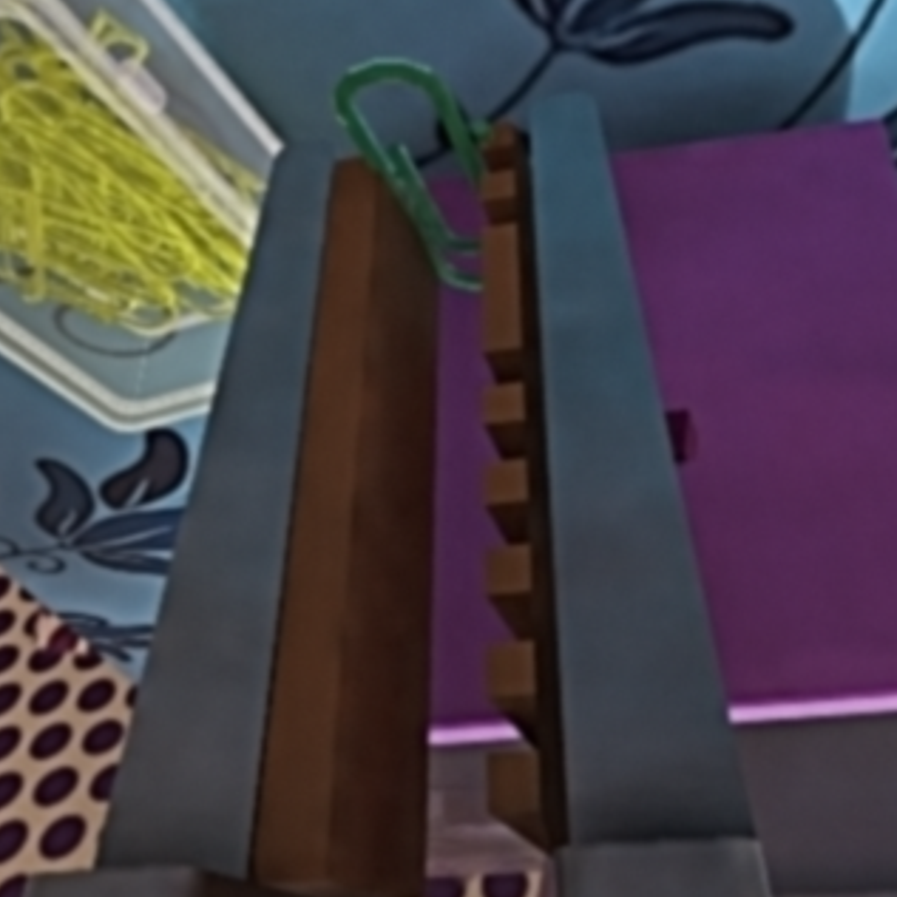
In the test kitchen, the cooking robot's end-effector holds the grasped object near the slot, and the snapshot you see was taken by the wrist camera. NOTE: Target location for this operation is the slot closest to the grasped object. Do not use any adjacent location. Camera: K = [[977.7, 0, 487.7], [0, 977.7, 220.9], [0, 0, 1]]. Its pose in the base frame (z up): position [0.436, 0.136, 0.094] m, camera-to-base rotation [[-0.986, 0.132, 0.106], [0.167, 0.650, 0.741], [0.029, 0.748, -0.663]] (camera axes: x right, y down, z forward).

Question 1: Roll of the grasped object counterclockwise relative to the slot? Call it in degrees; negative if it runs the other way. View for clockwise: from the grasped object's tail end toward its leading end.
-1.3

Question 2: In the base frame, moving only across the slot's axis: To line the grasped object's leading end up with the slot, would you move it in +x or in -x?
-x

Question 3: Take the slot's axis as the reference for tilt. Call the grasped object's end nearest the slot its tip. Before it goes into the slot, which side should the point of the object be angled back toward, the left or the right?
It should be angled back toward the left.

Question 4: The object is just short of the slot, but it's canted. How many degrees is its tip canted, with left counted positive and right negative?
-3.3°

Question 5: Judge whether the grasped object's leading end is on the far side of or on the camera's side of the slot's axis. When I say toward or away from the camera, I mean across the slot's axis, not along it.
far side

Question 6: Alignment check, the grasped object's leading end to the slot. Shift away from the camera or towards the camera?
towards

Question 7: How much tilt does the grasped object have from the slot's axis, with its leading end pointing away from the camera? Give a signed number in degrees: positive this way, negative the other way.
0.6

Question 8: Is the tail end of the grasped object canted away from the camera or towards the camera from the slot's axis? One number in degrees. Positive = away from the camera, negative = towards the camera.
-0.6

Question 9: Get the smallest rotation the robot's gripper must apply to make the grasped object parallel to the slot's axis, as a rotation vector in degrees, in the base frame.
[1, -1, -3]

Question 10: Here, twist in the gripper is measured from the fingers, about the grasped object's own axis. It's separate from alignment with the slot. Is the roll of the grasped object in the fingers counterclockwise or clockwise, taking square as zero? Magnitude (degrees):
0.9° clockwise
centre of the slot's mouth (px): (637, 439)
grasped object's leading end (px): (498, 284)
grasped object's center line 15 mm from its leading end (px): (451, 193)
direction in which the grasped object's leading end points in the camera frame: [0.21, 0.46, 0.86]
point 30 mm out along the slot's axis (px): (628, 329)
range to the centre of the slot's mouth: 10.6 cm
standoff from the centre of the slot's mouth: 0.0322 m
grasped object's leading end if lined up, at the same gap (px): (627, 318)
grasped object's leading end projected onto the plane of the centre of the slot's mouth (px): (542, 411)
